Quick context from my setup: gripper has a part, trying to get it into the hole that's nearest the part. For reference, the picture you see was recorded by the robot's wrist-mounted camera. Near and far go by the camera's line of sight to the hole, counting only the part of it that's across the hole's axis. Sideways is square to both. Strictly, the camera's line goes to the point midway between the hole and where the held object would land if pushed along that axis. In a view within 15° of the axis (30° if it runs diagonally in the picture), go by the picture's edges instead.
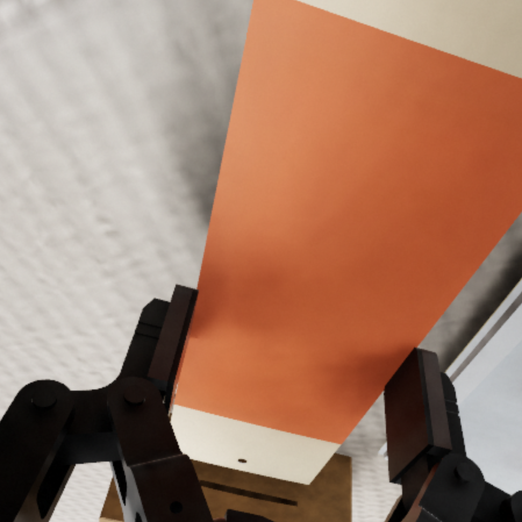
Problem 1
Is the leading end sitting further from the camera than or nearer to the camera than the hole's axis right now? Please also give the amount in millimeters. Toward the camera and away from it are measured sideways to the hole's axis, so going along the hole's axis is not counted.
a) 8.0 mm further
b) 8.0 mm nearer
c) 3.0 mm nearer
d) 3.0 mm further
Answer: d
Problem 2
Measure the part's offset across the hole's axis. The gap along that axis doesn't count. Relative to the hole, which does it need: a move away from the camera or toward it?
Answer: toward
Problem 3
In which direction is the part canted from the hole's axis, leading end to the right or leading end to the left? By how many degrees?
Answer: right, 1°
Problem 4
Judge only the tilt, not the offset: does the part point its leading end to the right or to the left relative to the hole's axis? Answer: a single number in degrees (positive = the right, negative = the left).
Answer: 1
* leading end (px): (237, 469)
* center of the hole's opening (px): (227, 489)
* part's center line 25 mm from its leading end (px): (250, 441)
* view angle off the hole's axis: 27°
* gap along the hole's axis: 16.3 mm
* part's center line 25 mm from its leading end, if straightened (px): (251, 441)
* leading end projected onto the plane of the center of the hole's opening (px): (230, 484)
